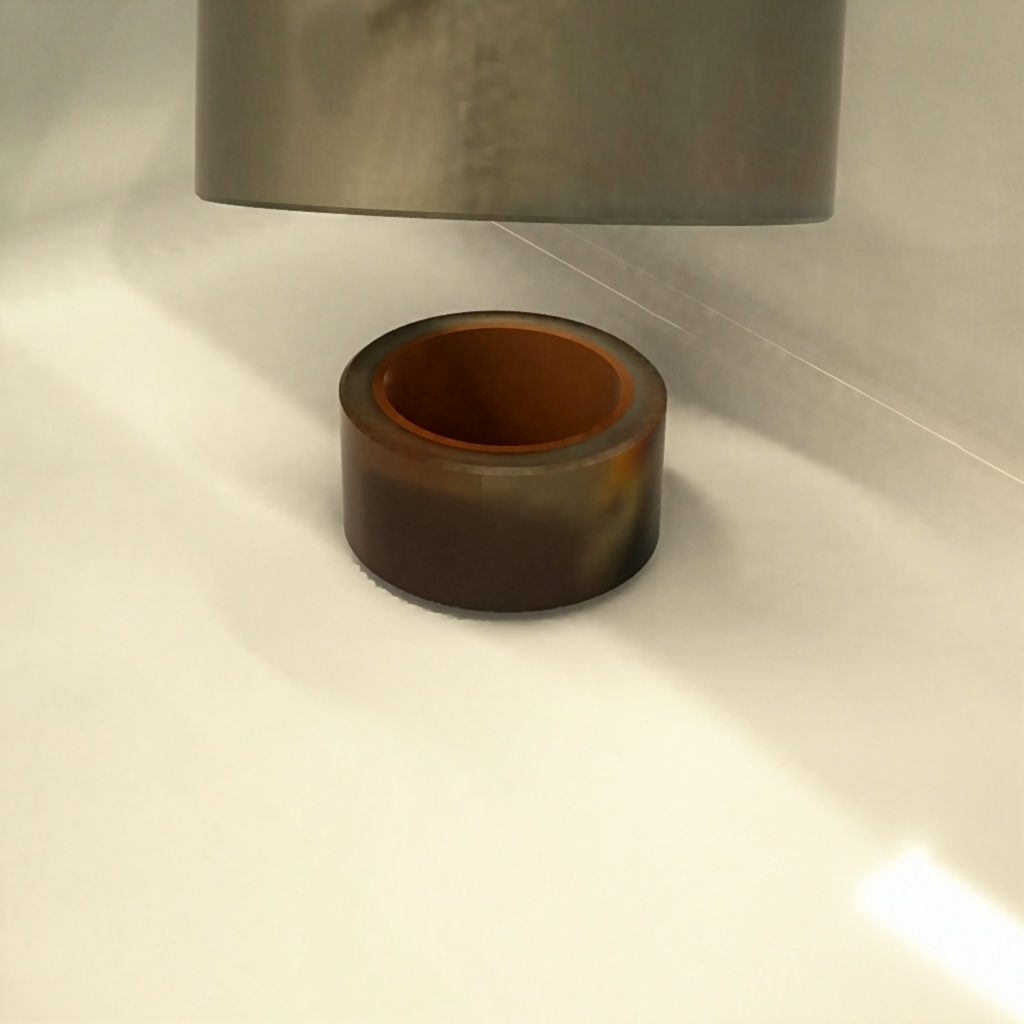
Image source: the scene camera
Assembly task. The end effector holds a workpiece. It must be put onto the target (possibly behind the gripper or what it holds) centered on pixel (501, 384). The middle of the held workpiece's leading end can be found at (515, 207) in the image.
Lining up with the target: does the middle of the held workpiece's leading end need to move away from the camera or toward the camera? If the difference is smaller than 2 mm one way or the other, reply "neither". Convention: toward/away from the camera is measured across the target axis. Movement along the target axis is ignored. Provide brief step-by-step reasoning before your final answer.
Lower end at (515, 207), target at (501, 384)
Gap along the axis ≈ 31.5 mm
Pushed straight on, it lands at (512, 410)
Its miss has a component of 25.4 px toward the camera
Scale that way ≈ 3.46 px/mm
Offset = 25.4 / 3.46 = 7.3 mm
=> Away
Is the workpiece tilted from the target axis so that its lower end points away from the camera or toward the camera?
Toward
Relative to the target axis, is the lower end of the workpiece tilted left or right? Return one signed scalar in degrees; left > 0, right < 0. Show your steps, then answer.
Lower end at (515, 207)
20 mm back along its center line: (521, 55)
If it were straight, that would be at (517, 66)
The difference has a component of 3.3 px right
At about 7.61 px/mm, that's 3.3 / 7.61 = 0.4 mm
Its rear end leans asin(0.4 / 20) = 1° that way, so its lower end points left
=> 1
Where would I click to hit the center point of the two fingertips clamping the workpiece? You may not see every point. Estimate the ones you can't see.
(474, 7)
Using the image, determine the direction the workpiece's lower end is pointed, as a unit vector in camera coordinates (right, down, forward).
[-0.04, 0.98, 0.18]
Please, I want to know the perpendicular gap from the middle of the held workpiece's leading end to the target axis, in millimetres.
7.5 mm
